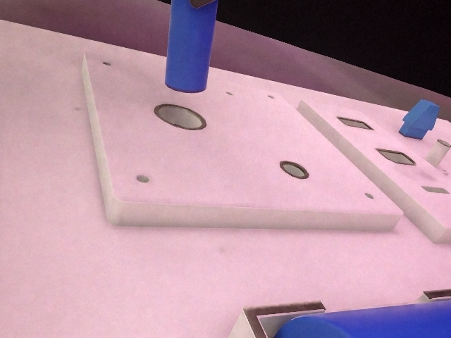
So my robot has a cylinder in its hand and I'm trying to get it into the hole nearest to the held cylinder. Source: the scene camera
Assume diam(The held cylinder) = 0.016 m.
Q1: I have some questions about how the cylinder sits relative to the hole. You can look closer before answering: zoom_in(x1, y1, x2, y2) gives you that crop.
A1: zoom_in(90, 10, 270, 190)
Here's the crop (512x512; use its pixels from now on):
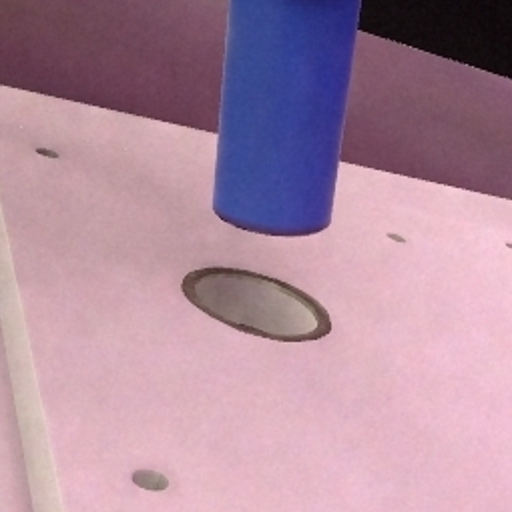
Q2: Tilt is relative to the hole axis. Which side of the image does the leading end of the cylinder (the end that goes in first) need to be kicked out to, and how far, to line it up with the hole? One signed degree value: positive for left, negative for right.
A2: 10.0°
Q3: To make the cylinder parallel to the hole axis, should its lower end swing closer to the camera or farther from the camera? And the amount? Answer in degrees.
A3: Closer, 0.2°
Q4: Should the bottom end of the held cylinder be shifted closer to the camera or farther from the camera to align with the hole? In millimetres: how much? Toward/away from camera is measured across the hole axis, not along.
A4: Farther, 0.1 mm
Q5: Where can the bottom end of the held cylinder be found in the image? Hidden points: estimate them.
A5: [271, 216]
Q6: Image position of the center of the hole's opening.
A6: [257, 303]
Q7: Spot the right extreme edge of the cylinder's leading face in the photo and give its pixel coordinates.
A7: [330, 226]
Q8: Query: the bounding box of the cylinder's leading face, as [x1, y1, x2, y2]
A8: [211, 197, 330, 238]
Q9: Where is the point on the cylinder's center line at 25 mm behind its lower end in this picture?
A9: [292, 23]
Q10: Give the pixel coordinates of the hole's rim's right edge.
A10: [319, 322]
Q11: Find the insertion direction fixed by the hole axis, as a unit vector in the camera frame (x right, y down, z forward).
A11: [-0.32, 0.82, 0.47]
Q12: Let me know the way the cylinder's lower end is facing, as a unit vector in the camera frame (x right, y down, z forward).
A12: [-0.15, 0.86, 0.49]
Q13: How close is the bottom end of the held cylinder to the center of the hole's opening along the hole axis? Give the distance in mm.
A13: 12.6 mm
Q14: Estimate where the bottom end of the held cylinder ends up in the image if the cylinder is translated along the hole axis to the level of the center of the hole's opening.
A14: [246, 299]
